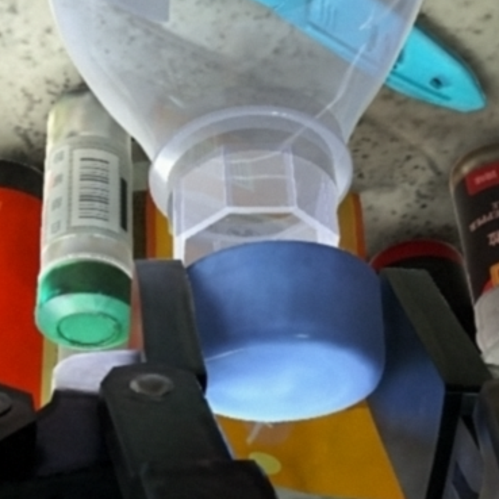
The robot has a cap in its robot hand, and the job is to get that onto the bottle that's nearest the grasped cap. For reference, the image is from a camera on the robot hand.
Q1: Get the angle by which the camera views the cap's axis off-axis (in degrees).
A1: 61°

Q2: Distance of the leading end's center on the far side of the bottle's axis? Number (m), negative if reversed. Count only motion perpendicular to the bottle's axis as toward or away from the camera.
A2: 0.002

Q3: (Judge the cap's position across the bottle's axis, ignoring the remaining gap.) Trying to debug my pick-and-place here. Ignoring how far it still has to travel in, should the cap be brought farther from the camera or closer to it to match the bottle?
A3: Closer

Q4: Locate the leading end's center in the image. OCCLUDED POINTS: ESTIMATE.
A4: (273, 294)

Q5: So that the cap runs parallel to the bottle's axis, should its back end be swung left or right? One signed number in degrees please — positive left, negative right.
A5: -1

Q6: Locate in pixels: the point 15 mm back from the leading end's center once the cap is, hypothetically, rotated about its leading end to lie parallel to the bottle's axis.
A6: (280, 378)

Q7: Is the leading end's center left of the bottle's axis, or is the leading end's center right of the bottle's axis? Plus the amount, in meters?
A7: right, 0.002 m

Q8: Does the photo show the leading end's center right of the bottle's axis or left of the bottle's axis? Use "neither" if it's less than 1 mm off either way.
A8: right

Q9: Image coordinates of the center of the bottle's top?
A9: (254, 257)

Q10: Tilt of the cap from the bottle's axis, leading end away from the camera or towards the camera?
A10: towards

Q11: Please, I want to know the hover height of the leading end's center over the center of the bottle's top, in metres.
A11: 0.006 m

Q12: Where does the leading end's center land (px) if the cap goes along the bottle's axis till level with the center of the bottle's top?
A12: (270, 263)

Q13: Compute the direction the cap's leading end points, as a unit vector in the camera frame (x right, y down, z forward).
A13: [0.03, -0.87, 0.50]
